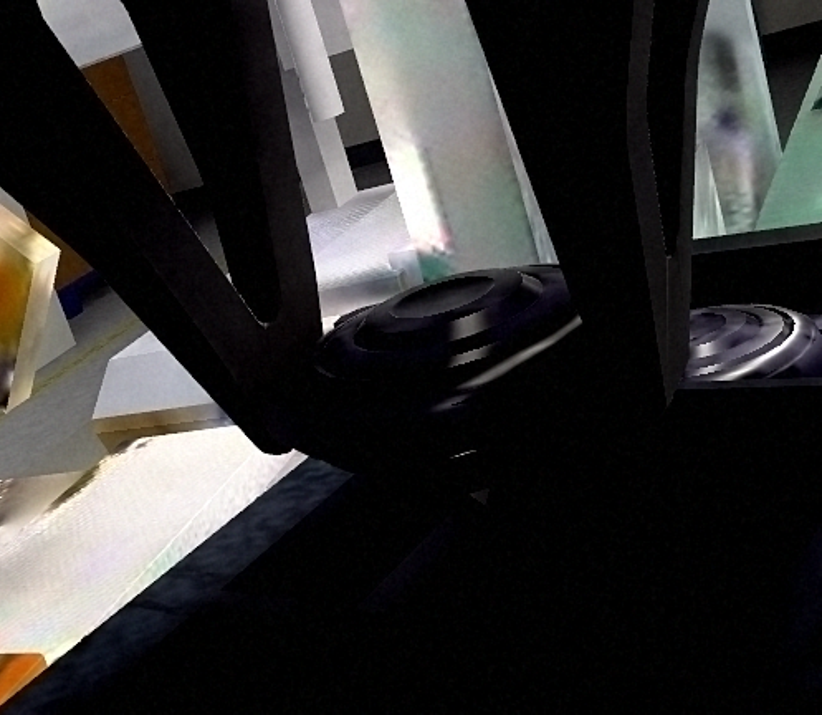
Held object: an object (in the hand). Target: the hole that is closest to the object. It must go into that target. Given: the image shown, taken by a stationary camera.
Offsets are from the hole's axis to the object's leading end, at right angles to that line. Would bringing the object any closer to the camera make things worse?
Yes
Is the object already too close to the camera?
Yes
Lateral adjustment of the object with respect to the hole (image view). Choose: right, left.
Right
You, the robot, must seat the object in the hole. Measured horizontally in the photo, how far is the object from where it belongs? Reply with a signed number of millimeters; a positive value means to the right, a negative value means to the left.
-5.8 mm
